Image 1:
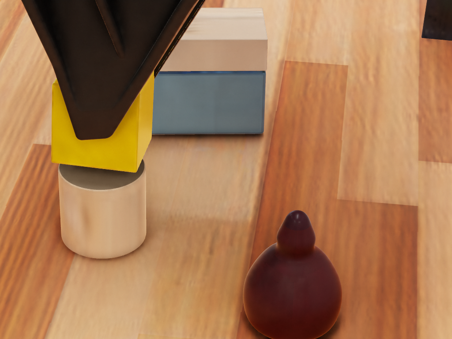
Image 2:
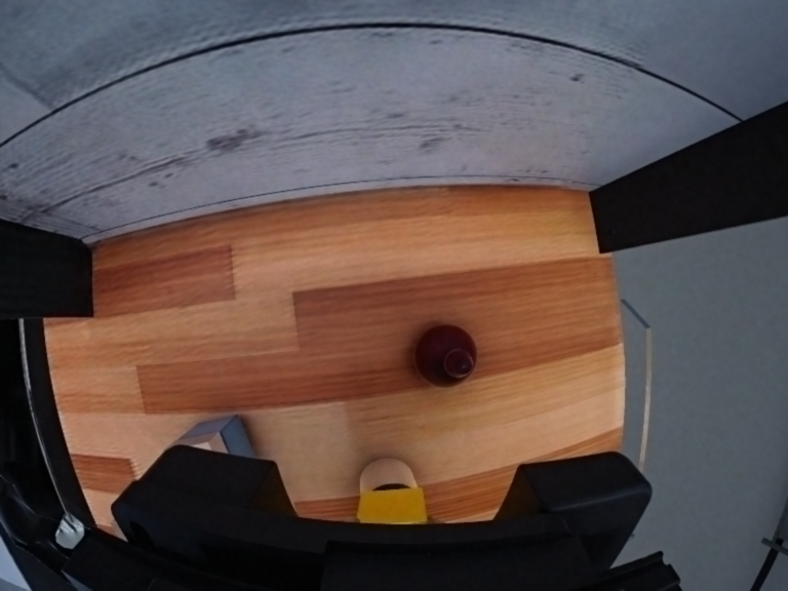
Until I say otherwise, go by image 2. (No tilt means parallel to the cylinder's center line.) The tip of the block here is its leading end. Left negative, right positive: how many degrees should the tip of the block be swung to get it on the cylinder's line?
-7°

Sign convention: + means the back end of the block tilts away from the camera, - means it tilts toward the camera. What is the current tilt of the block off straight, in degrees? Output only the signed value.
-2

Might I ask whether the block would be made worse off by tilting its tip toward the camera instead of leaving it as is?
No

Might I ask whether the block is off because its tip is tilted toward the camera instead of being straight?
No
